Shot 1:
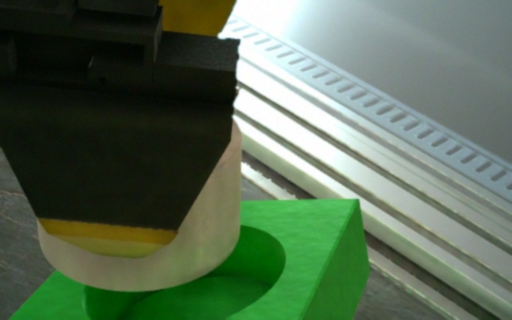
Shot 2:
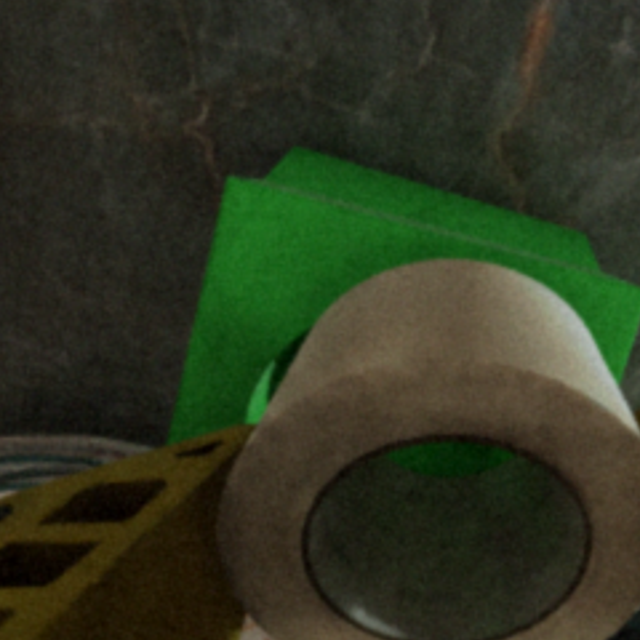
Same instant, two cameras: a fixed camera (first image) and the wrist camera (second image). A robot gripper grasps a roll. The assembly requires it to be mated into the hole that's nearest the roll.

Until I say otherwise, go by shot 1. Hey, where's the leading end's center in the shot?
[141, 229]
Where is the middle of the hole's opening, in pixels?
[183, 273]
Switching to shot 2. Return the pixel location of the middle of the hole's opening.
[393, 440]
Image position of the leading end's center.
[451, 402]
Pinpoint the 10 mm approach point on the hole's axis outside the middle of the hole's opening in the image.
[393, 462]
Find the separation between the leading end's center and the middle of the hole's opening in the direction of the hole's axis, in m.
0.012
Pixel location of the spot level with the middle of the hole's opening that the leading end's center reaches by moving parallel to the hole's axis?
[445, 381]
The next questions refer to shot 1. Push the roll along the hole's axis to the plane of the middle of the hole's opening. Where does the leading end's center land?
[149, 260]
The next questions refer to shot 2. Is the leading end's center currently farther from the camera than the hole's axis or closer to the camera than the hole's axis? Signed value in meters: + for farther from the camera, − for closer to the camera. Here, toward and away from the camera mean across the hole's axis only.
-0.012
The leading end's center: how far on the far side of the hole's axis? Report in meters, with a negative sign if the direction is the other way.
-0.012
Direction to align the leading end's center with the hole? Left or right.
Left
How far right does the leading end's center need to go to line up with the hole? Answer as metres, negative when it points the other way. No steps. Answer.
-0.014
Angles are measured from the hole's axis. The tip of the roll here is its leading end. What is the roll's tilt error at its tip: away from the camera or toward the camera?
The tip is off by 12° toward the camera.
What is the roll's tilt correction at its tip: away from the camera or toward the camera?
The tip needs 12° away from the camera.
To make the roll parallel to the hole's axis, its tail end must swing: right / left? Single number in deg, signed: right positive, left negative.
+8
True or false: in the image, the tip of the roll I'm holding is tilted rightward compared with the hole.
True
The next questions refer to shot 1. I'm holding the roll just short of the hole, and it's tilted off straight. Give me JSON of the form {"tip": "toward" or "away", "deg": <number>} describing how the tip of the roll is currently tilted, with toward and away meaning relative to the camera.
{"tip": "away", "deg": 10}
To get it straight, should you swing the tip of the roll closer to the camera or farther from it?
closer
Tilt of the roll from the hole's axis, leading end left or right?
Left
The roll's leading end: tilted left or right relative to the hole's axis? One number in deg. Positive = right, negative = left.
-10
